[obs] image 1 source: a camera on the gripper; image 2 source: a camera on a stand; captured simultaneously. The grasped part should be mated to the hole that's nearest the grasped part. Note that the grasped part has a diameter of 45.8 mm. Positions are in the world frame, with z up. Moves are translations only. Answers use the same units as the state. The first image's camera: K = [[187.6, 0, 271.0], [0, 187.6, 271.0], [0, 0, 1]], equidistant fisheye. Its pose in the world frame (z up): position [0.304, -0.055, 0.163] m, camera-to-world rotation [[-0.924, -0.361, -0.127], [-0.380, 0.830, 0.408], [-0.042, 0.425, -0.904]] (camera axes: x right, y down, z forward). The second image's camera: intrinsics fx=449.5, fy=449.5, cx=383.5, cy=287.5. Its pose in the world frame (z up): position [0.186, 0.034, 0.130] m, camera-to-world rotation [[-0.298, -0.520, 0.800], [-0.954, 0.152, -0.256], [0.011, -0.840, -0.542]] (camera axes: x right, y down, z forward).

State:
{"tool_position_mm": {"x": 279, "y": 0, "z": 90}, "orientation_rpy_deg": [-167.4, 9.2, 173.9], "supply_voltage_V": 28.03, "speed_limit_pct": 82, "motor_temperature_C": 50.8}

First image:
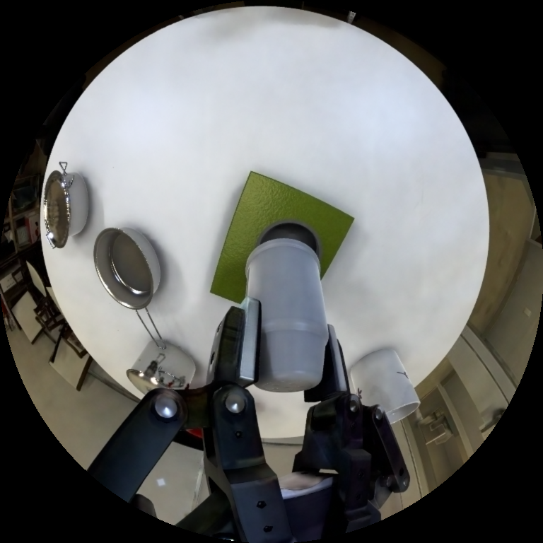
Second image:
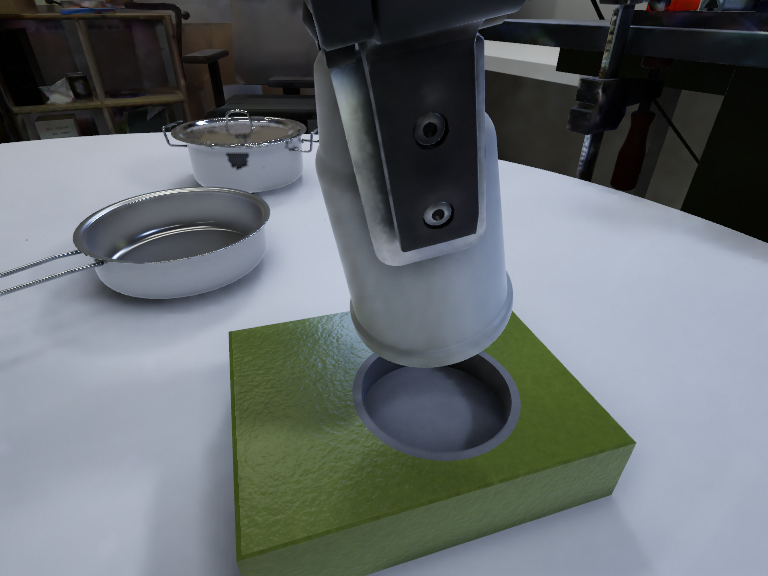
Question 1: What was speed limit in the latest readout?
82%
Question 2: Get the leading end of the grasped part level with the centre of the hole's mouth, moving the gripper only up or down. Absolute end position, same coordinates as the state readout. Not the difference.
{"x": 279, "y": 0, "z": 60}
